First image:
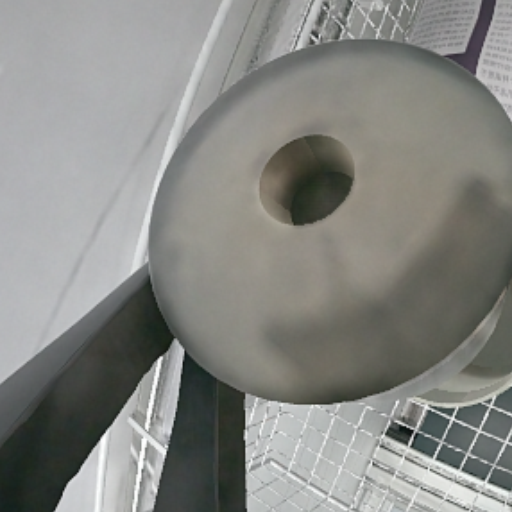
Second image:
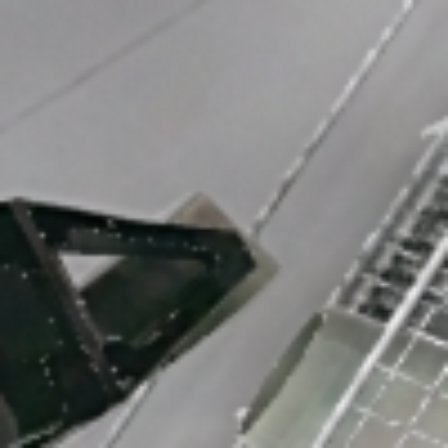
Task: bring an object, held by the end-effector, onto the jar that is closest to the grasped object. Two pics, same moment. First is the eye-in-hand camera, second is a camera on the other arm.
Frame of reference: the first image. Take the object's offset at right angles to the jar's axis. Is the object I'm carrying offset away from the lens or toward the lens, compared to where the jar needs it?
It's offset away from the lens.
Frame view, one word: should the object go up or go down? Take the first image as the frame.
down
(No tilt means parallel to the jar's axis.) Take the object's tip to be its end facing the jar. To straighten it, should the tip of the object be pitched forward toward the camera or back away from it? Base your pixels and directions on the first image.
The tip should be pitched forward toward the camera.
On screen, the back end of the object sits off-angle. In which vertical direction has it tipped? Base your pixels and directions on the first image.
Up
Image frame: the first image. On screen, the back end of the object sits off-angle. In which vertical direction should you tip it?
Down
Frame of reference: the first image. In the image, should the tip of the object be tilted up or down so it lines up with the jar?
up
